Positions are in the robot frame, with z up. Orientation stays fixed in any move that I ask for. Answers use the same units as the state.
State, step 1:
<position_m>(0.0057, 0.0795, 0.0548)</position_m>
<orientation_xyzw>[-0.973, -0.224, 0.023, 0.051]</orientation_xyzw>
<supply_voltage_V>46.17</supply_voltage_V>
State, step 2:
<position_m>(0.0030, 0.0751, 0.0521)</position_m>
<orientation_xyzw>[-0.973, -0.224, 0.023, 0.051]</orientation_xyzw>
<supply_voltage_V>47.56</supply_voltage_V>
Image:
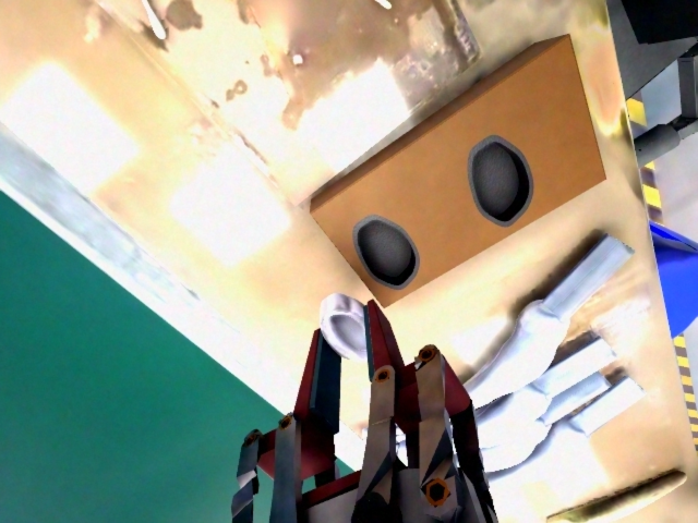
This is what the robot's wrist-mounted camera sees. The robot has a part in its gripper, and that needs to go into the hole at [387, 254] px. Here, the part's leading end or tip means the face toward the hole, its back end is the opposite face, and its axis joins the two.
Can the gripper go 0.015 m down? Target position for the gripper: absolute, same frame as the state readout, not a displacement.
(0.0030, 0.0751, 0.0371)

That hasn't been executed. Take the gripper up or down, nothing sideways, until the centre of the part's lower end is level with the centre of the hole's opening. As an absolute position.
(0.0030, 0.0751, 0.0364)

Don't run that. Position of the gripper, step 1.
(0.0057, 0.0795, 0.0548)
